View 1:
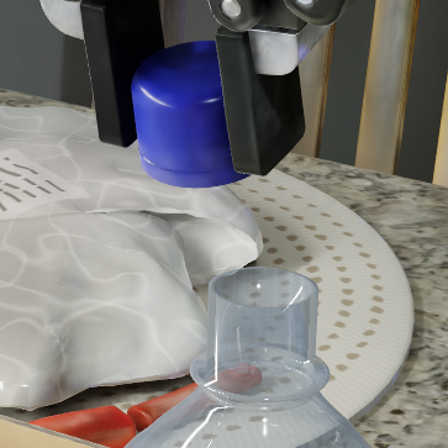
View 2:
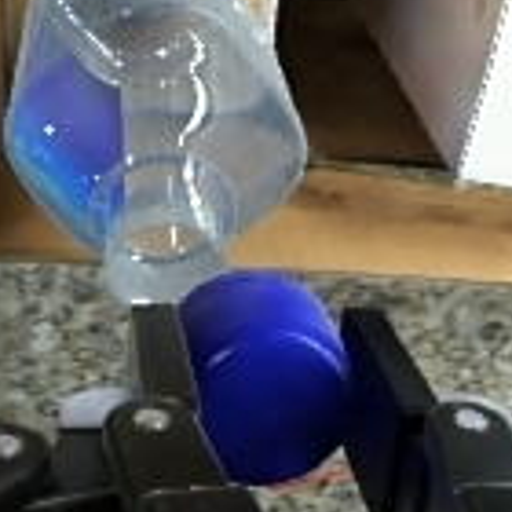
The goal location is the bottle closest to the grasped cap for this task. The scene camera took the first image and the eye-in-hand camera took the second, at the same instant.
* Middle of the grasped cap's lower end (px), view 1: (207, 153)
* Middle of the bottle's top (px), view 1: (263, 287)
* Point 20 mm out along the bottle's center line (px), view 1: (267, 206)
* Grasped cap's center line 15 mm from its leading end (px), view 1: (200, 95)
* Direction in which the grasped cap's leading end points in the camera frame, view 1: [0.10, 0.84, 0.53]
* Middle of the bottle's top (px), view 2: (167, 271)
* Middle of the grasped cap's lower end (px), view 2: (247, 350)
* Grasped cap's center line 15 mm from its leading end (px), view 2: (261, 393)
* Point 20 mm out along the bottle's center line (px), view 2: (172, 334)
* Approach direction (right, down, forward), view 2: [0.03, -0.71, 0.71]
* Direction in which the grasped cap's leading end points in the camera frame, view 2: [-0.01, -0.53, 0.85]
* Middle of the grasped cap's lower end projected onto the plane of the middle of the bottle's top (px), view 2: (229, 245)
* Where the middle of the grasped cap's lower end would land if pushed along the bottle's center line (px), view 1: (203, 285)
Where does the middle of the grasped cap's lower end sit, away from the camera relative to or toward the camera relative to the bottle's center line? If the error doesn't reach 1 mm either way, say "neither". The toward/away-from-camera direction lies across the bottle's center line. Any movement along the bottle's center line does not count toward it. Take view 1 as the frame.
neither
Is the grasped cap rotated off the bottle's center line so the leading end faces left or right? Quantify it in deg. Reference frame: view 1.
8° right
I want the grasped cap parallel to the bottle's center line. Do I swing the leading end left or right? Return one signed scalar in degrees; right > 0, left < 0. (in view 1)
-8
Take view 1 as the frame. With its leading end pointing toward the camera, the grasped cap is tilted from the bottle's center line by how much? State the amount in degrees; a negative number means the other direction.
-10
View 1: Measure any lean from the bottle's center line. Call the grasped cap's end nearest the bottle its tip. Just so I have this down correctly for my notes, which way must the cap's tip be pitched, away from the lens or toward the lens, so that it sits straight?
Toward
